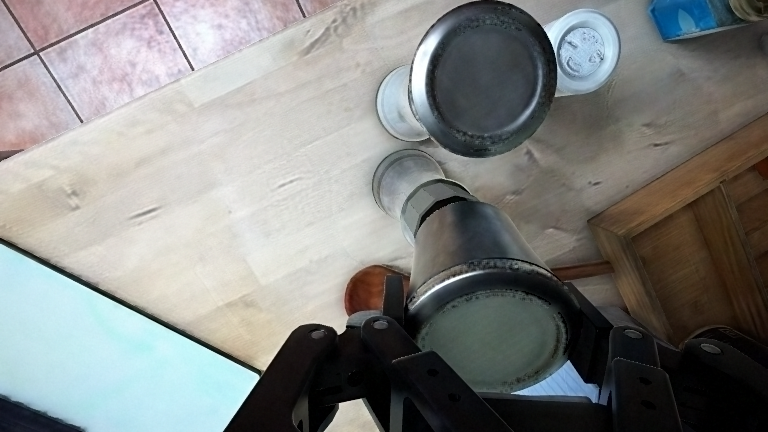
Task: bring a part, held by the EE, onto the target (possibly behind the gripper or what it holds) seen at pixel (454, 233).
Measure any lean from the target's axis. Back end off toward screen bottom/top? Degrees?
Toward screen bottom, 18°

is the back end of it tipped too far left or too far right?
left

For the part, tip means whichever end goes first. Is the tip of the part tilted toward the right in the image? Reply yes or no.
yes
